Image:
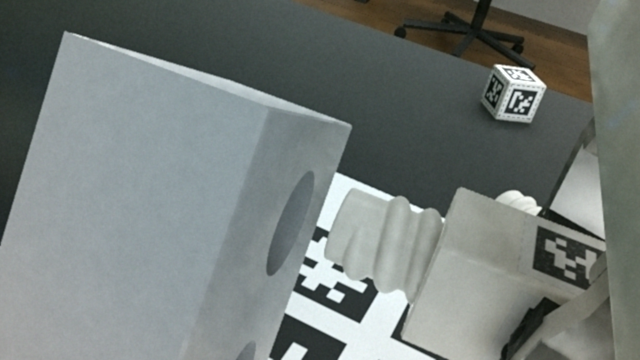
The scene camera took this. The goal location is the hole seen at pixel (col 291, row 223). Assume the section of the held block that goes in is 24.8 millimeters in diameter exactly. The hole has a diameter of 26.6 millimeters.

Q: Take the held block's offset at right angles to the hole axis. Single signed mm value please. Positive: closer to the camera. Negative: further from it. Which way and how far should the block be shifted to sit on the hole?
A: 17

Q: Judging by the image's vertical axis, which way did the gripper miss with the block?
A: Up

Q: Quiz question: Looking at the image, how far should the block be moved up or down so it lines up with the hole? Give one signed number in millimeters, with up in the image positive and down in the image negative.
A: -5 mm

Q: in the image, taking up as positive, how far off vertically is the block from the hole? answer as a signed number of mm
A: +5 mm
